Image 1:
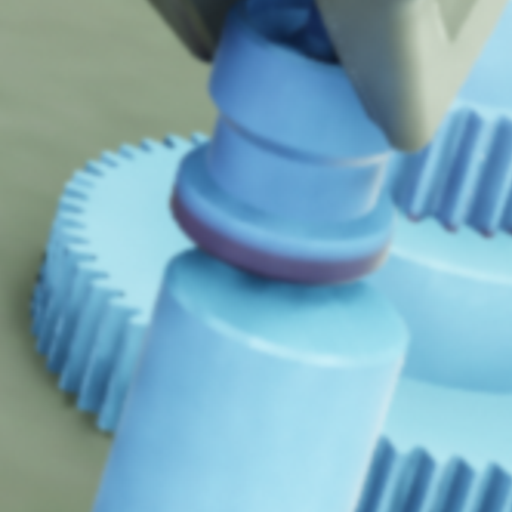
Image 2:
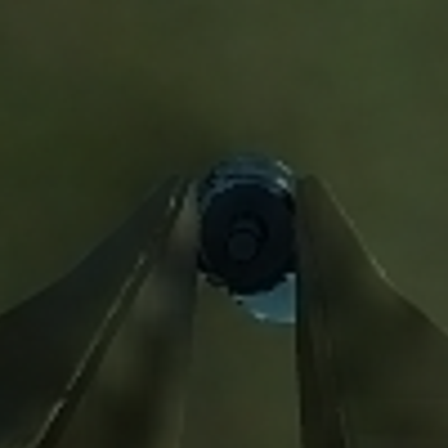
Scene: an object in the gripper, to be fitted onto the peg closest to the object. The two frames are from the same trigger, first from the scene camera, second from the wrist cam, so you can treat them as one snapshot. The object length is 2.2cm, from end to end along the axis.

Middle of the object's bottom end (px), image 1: (277, 232)
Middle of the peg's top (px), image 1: (289, 297)
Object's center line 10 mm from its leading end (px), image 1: (313, 94)
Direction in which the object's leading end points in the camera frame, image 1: [-0.21, 0.88, 0.43]
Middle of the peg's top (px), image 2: (284, 254)
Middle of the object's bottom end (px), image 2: (251, 214)
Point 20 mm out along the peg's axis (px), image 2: (284, 273)
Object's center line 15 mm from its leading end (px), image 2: (245, 234)
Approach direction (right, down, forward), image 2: [0.05, 0.17, 0.98]
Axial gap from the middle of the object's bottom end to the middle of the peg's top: 1.5 mm
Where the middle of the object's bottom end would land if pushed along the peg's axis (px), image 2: (251, 213)
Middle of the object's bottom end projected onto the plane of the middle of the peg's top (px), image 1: (270, 253)
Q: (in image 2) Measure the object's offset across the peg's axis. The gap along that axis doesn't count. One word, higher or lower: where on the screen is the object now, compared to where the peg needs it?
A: higher
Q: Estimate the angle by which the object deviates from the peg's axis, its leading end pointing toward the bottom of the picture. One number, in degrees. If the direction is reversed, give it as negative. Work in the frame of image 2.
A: -4
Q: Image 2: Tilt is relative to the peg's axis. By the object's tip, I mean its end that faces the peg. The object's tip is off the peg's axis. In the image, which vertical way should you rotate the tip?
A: Down
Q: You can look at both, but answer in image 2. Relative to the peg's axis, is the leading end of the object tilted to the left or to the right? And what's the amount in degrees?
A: 1° right
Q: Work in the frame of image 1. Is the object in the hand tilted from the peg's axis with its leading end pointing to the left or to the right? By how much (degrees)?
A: 2° right
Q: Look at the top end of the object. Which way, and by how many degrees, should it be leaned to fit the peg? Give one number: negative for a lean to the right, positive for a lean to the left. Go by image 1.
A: -2°
